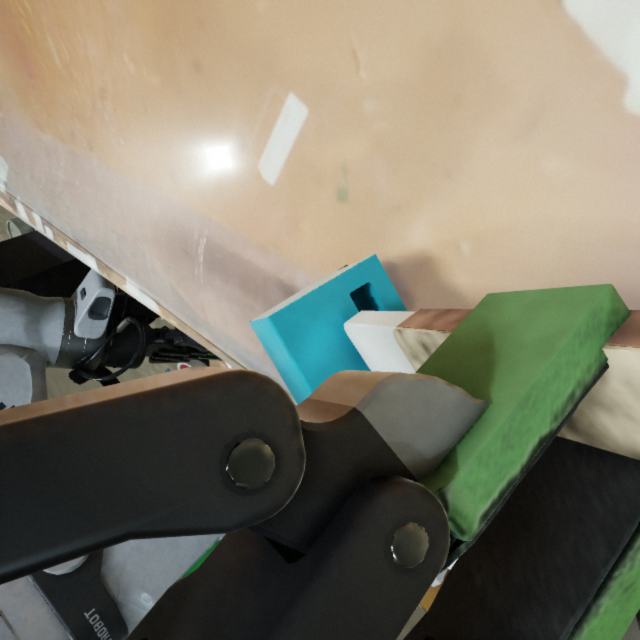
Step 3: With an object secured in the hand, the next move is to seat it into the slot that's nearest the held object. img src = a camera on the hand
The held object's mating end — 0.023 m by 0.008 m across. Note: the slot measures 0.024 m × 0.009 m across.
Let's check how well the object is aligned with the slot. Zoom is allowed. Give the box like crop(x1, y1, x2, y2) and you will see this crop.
crop(240, 220, 450, 430)
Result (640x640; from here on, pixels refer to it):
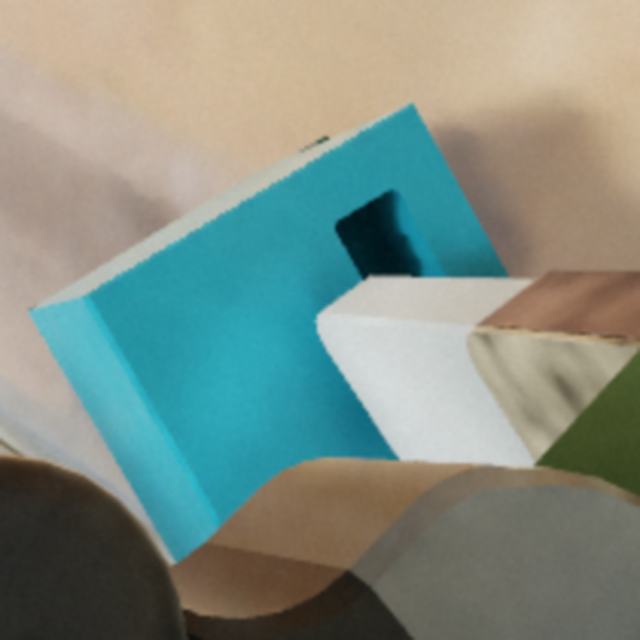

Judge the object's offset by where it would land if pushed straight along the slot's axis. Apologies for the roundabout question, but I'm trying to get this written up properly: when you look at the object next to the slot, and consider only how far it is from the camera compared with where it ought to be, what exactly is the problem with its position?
It's too close to the camera

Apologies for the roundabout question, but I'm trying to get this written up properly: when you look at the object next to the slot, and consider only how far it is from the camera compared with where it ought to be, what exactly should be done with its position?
Move it farther from the camera

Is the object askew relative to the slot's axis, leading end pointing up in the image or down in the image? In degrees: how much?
4° up

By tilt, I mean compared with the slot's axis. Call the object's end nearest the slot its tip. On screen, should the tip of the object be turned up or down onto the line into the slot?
down

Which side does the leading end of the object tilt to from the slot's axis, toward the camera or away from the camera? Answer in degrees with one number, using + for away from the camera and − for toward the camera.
-1

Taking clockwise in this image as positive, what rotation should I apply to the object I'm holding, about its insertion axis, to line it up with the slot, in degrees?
+5°

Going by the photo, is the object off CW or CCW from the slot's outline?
It's off 5° CCW.

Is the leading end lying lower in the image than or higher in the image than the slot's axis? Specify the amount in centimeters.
0.9 cm lower

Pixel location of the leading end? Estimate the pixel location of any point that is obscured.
(385, 378)

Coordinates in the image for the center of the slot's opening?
(414, 295)

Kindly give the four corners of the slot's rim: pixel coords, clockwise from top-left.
(331, 224), (395, 186), (495, 365), (433, 405)

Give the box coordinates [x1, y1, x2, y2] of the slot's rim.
[331, 186, 495, 405]

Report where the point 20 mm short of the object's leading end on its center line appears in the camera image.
(460, 392)

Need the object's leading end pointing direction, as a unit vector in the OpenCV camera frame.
[-0.28, -0.02, 0.96]

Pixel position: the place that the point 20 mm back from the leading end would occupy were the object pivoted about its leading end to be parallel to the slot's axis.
(455, 379)

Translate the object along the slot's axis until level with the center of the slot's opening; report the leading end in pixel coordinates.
(372, 377)

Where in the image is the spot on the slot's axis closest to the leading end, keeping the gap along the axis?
(428, 294)
